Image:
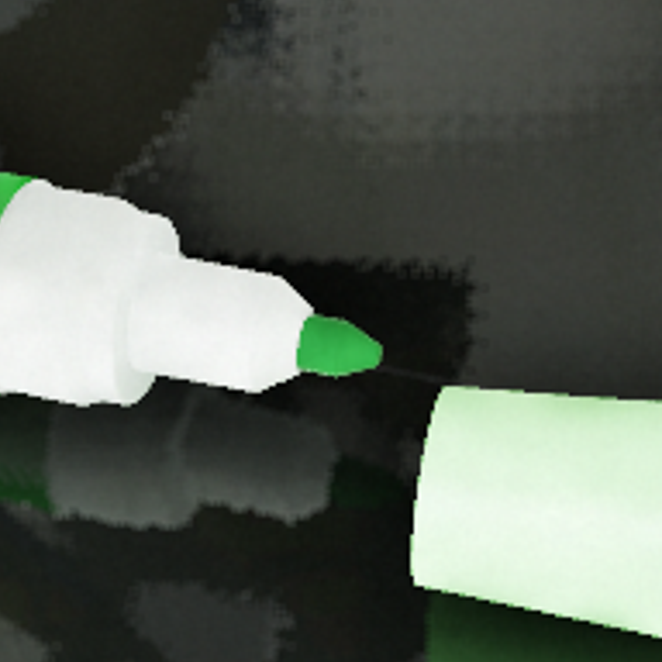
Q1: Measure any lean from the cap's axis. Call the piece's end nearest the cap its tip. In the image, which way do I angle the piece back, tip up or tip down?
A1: Tip up

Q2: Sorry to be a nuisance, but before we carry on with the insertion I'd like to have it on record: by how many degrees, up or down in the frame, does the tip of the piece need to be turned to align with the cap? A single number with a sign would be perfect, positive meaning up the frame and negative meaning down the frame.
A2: +3.9°

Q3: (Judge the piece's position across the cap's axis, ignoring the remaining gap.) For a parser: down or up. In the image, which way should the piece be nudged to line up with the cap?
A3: down
